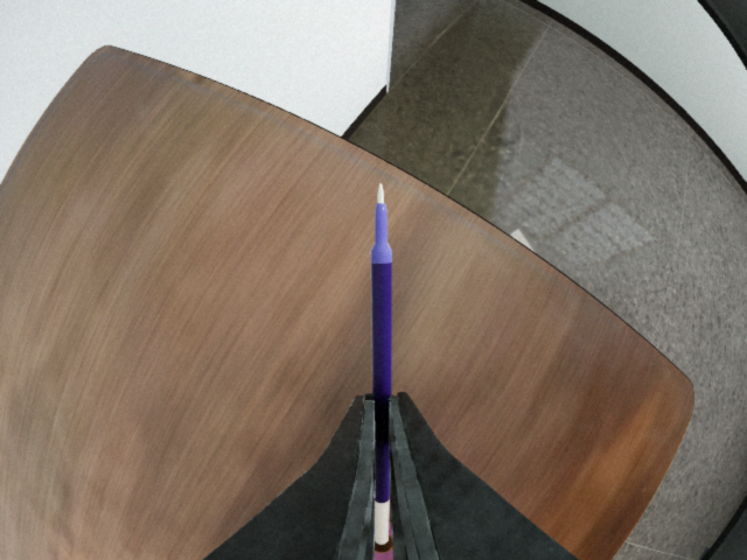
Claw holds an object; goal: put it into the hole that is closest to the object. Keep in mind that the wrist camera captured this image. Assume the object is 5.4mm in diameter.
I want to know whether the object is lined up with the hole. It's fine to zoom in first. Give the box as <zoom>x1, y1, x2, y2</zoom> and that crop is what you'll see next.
<zoom>340, 440, 460, 560</zoom>
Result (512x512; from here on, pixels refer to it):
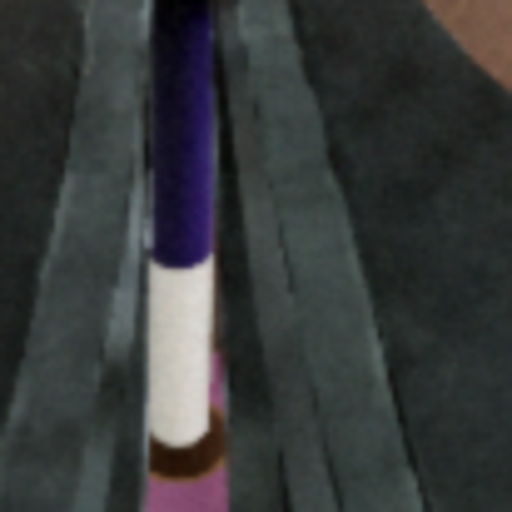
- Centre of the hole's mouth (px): (178,438)
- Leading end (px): (178,423)
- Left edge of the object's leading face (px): (149,423)
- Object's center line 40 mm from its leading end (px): (180,128)
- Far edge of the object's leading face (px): (178,402)
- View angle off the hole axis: 27°
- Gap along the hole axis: 2.9 mm
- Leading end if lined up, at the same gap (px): (178,425)
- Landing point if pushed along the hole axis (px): (178,436)
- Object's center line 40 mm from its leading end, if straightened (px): (178,182)
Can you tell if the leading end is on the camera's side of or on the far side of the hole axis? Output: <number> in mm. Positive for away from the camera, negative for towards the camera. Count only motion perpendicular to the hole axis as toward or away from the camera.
+0.2
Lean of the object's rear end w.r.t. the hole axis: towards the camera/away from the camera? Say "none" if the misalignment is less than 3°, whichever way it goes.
Away
